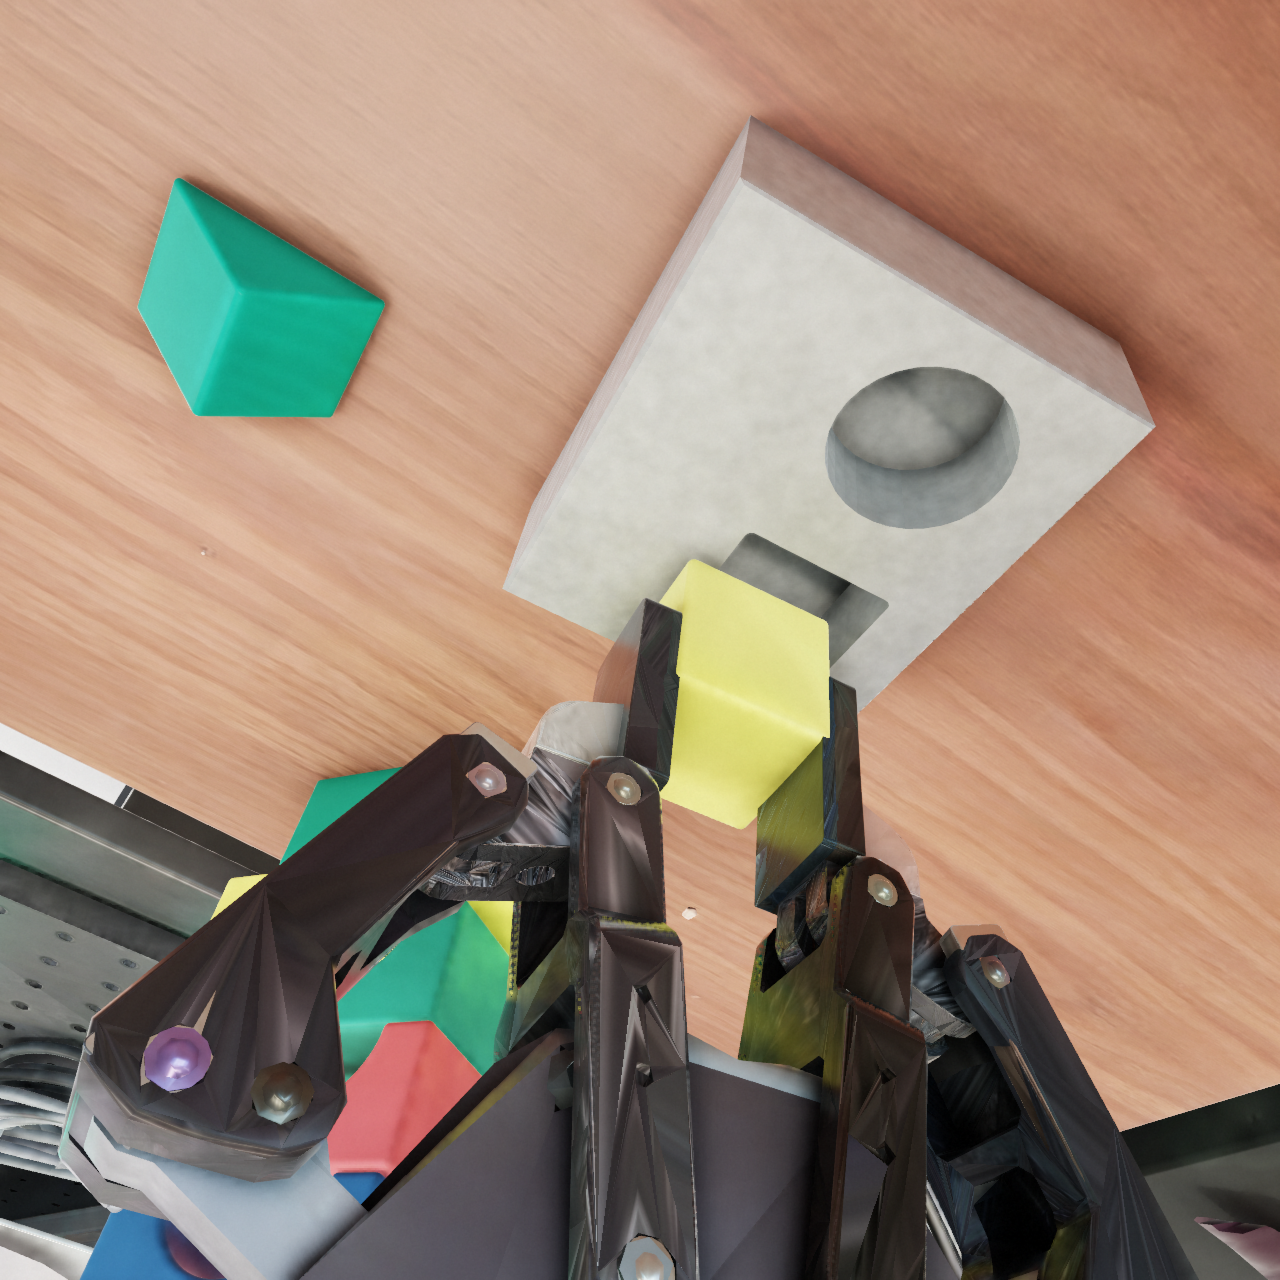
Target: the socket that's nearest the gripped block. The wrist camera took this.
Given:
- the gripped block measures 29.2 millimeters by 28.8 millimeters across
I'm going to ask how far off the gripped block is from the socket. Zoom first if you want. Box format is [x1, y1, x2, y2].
[440, 340, 990, 890]
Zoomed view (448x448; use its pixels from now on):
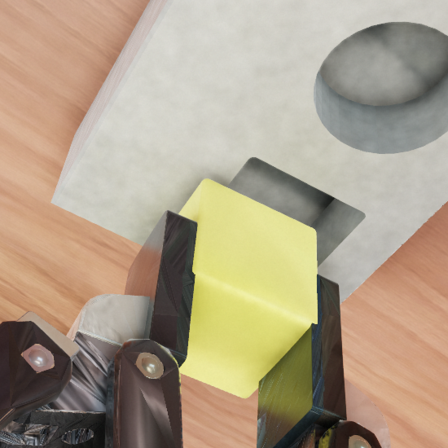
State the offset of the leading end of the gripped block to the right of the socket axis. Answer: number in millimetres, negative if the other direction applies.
-9.5
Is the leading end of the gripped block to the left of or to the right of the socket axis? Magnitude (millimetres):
Left, 9.5 mm
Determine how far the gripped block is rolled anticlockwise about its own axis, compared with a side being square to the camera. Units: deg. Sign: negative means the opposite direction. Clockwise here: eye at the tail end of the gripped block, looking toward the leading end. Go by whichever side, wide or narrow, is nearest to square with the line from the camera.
-26
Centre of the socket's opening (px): [272, 229]
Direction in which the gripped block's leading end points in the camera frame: [0.12, -0.68, 0.73]
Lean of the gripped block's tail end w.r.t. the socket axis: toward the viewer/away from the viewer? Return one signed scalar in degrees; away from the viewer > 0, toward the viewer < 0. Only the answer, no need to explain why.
0
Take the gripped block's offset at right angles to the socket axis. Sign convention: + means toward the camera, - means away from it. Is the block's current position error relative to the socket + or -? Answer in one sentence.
The error is -.
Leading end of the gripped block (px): [229, 243]
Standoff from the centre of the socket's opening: 1.9 mm
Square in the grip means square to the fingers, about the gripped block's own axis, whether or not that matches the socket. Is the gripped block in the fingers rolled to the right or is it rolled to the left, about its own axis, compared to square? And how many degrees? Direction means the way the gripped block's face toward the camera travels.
Right, 1 deg
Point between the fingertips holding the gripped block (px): [233, 271]
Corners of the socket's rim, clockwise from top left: [251, 154], [368, 214], [291, 294], [183, 242]
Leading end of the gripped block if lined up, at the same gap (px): [272, 235]
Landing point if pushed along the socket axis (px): [229, 237]
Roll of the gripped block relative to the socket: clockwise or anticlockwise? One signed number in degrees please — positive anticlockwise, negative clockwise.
1
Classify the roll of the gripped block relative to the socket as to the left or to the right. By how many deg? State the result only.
Left, 1 deg
